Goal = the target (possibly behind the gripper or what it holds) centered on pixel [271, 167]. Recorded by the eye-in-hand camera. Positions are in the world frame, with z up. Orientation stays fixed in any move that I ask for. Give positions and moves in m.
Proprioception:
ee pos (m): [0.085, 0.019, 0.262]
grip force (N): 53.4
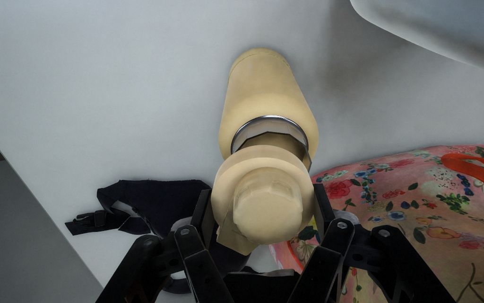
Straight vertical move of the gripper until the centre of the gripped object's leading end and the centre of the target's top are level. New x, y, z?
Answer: [0.085, 0.019, 0.240]
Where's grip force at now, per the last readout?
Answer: 53.4 N
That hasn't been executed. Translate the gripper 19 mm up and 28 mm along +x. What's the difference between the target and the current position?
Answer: [0.028, 0.000, 0.019]
